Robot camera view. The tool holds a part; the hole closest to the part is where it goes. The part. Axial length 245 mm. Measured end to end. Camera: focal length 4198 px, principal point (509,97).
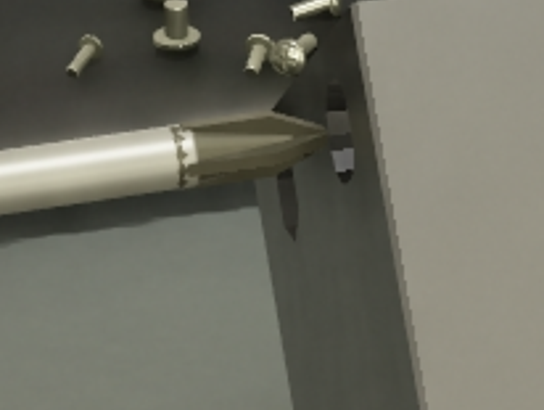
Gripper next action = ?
It's lined up and straight, so guide it straight in.
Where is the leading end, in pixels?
(325,135)
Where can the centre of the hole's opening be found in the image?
(339,132)
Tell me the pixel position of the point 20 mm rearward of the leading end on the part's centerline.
(104,167)
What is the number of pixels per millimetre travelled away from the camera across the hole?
2.4
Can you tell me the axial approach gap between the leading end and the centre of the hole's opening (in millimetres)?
1.3 mm
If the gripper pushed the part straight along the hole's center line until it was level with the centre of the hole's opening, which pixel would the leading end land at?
(340,133)
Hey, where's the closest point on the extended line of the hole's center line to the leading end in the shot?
(325,134)
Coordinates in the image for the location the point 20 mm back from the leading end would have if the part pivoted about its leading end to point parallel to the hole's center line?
(104,164)
